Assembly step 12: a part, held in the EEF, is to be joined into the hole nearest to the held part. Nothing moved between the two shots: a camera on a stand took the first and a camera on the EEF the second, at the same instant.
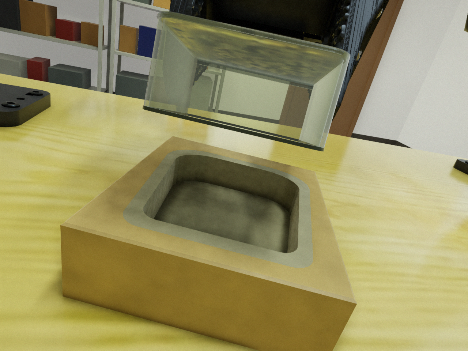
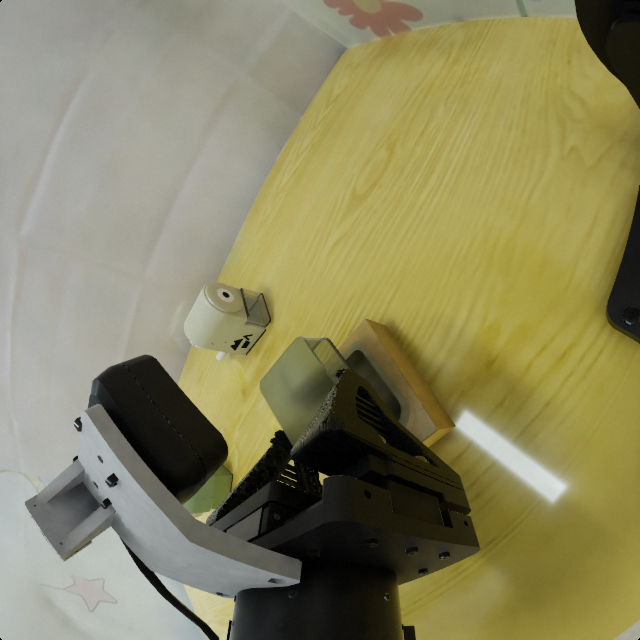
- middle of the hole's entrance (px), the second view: [355, 404]
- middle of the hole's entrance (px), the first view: [231, 191]

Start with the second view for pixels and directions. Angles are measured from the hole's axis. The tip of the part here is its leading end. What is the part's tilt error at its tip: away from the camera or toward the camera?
The tip is off by 9° away from the camera.
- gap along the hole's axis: 25.4 mm
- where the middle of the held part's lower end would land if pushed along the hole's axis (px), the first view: [224, 193]

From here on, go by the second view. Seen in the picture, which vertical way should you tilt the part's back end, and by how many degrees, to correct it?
Up, 10°

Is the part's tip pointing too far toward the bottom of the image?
No
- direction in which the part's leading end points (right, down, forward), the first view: [-0.22, 0.96, 0.18]
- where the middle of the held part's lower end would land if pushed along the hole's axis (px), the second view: [355, 398]
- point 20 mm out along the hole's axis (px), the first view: [242, 142]
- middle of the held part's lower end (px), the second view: [328, 396]
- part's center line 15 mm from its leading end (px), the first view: [249, 84]
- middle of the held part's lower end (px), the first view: [238, 129]
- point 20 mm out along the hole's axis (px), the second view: [334, 403]
